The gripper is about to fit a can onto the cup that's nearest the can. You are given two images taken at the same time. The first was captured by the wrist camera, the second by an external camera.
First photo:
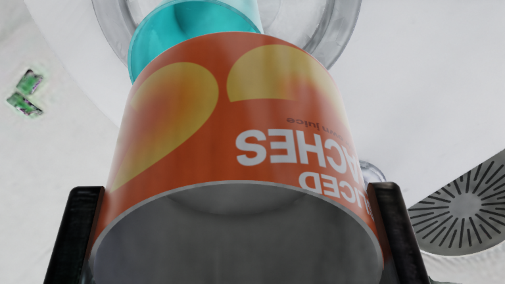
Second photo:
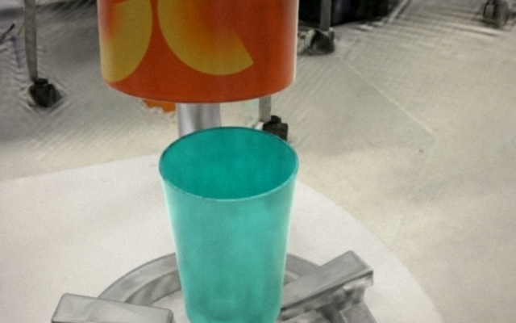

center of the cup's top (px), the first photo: (199, 69)
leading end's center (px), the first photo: (235, 125)
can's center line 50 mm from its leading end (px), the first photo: (237, 263)
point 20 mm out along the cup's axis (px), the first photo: (192, 96)
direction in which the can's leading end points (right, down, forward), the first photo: [-0.03, -0.66, 0.75]
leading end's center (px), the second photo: (199, 76)
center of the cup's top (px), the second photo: (228, 160)
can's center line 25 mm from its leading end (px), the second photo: (199, 2)
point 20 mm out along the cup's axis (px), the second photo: (227, 109)
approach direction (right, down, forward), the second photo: [0.00, 0.85, 0.53]
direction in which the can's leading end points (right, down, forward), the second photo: [-0.02, 0.93, 0.37]
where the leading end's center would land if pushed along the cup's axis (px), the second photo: (202, 144)
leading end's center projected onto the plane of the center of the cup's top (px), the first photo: (239, 86)
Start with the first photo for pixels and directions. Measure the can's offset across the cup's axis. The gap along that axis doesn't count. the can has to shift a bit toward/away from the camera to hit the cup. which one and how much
toward, 3.7 mm
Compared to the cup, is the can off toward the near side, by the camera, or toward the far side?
Toward the far side, 3.7 mm.
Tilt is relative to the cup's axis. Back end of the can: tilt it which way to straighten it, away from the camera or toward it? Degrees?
Toward the camera, 9°
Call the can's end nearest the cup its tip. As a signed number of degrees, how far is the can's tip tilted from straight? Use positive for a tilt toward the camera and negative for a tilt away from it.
+9°
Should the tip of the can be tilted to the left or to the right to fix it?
The tip should be tilted to the right.
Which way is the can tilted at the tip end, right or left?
Left
